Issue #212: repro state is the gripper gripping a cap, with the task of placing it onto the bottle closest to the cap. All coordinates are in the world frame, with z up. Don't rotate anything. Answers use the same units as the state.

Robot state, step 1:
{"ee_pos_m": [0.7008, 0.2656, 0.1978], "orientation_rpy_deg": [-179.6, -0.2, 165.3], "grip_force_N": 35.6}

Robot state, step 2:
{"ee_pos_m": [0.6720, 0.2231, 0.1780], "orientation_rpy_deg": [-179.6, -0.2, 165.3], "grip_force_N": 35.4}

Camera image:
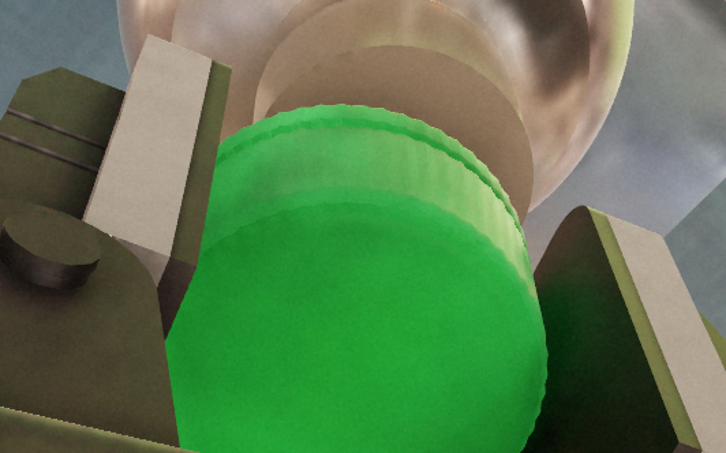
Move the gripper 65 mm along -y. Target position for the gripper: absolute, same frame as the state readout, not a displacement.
[0.6720, 0.1581, 0.1780]
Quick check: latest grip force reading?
35.4 N
